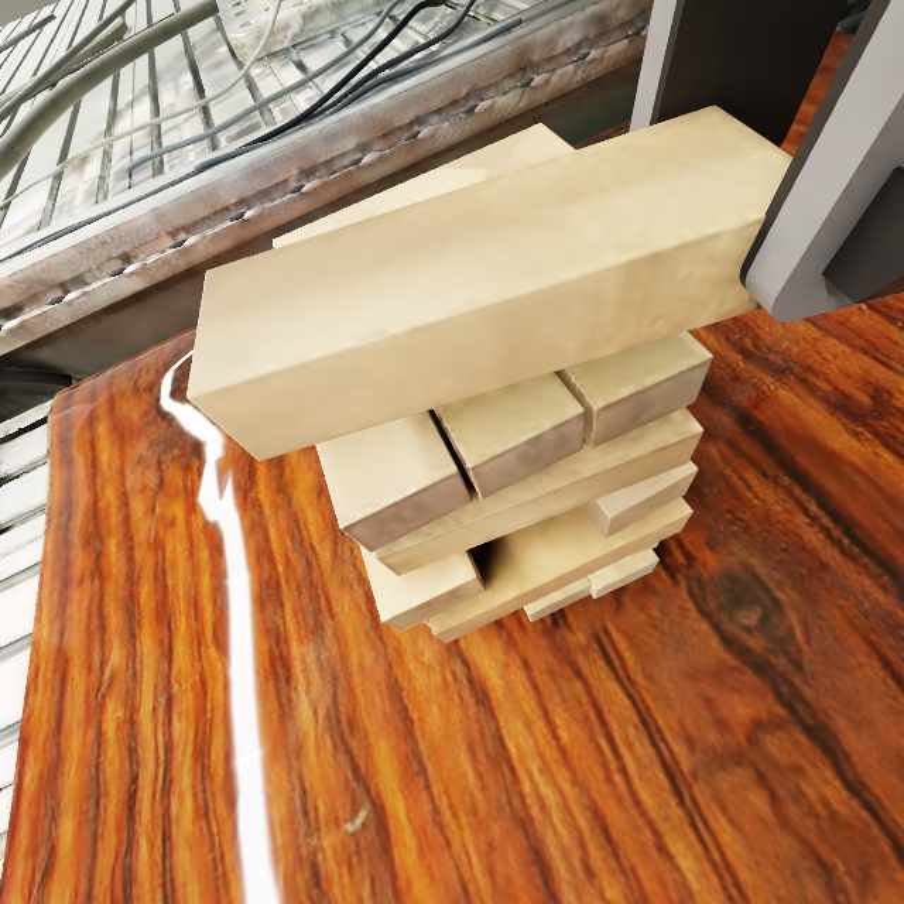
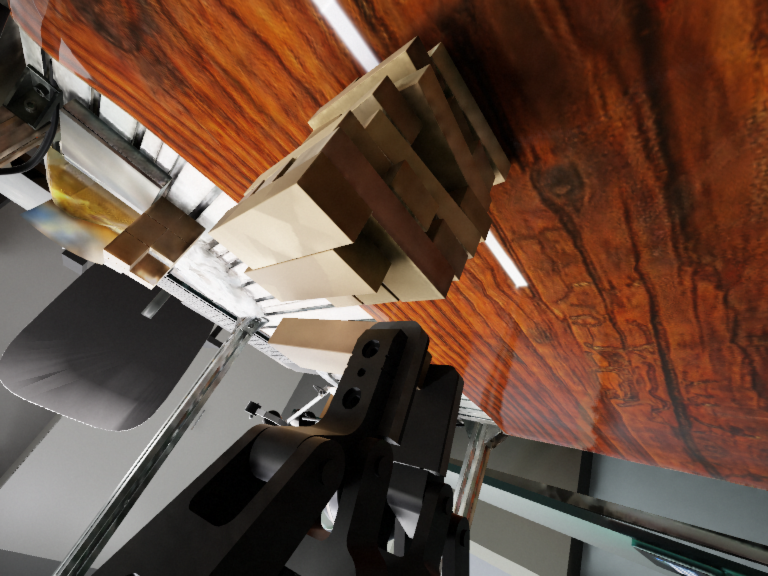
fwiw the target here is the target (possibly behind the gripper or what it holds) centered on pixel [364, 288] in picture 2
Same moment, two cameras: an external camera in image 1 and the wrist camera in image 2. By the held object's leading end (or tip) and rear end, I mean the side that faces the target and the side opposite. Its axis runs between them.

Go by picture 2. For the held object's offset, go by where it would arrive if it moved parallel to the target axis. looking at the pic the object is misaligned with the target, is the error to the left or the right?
to the right

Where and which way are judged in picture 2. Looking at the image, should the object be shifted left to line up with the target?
Yes

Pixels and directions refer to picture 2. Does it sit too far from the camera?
Yes.

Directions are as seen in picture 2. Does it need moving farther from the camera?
No.

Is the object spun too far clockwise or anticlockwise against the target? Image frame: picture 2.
clockwise
